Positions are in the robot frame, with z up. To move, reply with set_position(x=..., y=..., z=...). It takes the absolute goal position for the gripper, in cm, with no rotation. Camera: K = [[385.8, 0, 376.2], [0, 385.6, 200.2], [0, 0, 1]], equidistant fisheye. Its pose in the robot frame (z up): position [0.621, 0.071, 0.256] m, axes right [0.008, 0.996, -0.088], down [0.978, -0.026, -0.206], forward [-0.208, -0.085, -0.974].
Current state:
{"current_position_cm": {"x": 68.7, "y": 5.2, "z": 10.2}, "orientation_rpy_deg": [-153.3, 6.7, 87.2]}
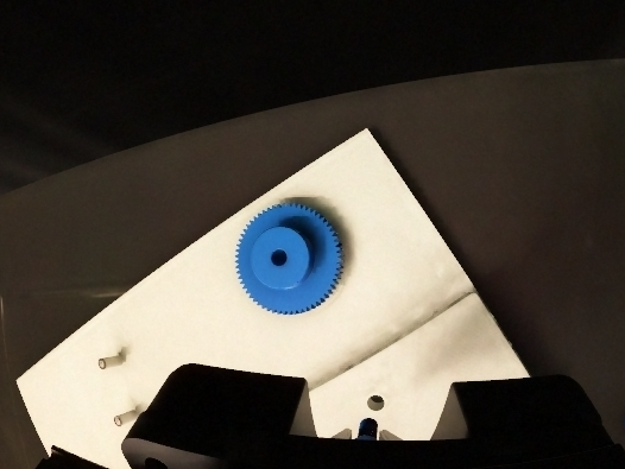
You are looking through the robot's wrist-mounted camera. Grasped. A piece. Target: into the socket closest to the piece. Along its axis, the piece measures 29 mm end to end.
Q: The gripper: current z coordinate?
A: 10.2 cm
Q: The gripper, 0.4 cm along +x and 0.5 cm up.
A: set_position(x=69.1, y=5.2, z=10.7)
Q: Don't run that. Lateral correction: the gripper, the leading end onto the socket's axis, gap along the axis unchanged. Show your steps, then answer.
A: Now at {"x": 68.7, "y": 5.2, "z": 10.2}
Move by {"x": -0.2, "y": 0.1, "z": 0.0}
x: 68.7 - 0.2 = 68.5
y: 5.2 + 0.1 = 5.3
z: 10.2 + 0.0 = 10.2
So: set_position(x=68.5, y=5.3, z=10.2)
